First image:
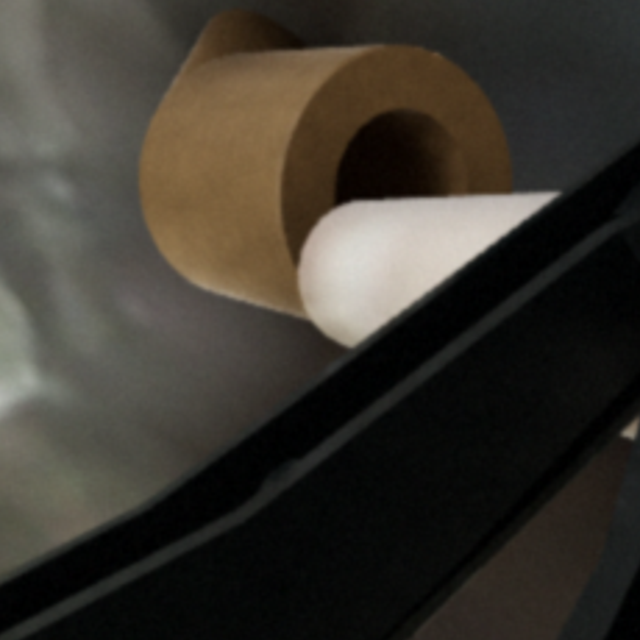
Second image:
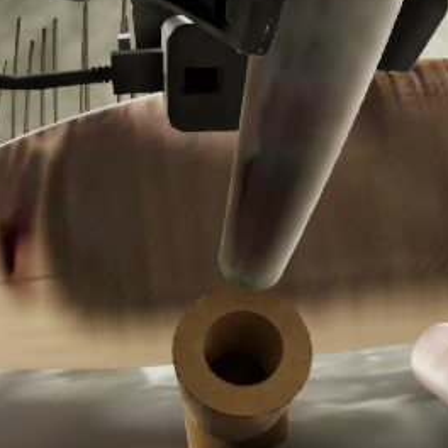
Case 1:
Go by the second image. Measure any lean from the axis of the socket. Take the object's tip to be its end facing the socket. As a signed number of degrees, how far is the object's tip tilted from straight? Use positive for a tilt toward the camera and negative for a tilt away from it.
+5°
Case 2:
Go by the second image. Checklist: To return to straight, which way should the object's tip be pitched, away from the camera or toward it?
The tip should be pitched 5° away from the camera.
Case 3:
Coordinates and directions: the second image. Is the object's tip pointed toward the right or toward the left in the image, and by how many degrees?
Toward the left, 6°
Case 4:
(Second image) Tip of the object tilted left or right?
Left
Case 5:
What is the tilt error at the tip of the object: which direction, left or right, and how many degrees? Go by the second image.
Left, 6°
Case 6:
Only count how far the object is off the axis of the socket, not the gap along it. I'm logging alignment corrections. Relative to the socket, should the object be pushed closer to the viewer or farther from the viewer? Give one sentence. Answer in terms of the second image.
It should be pushed closer to the viewer.
